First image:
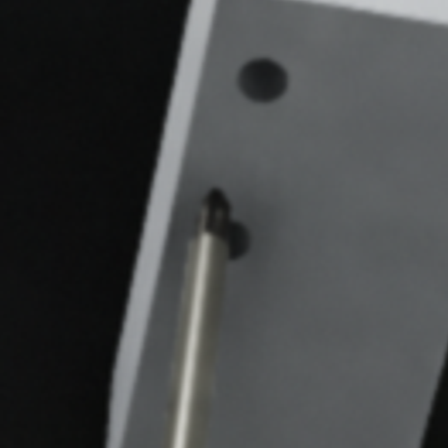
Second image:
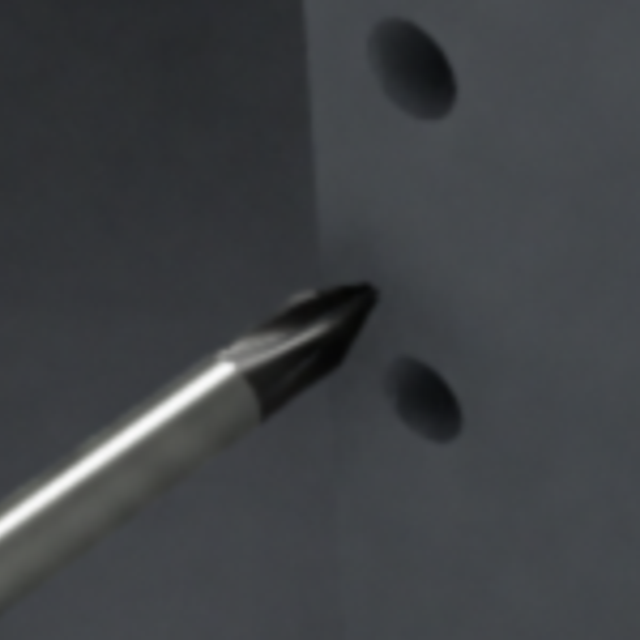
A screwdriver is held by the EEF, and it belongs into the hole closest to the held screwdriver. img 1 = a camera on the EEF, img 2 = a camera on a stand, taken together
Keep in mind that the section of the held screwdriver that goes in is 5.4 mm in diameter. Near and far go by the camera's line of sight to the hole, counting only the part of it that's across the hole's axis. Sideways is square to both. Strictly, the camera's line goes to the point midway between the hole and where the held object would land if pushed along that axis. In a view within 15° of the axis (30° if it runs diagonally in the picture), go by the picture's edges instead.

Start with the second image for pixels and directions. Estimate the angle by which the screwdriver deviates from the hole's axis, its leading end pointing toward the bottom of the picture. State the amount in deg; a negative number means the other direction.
3

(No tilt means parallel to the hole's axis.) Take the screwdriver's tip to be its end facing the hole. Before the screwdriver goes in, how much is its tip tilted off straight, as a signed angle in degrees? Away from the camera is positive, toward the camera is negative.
-2°

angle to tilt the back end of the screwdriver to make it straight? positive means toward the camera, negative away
+2°

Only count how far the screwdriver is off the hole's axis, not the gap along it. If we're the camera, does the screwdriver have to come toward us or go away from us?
away from us

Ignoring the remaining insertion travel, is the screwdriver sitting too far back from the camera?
No.
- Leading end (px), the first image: (216, 191)
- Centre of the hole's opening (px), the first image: (226, 240)
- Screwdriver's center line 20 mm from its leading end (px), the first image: (204, 284)
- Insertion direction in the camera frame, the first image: [0.05, -0.39, 0.92]
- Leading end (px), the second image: (372, 291)
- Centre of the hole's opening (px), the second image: (421, 399)
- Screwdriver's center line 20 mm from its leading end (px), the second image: (147, 452)
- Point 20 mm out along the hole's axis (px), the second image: (220, 570)
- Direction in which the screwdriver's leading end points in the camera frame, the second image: [0.64, -0.53, 0.56]
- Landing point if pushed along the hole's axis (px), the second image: (382, 283)
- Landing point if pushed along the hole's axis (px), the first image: (216, 186)
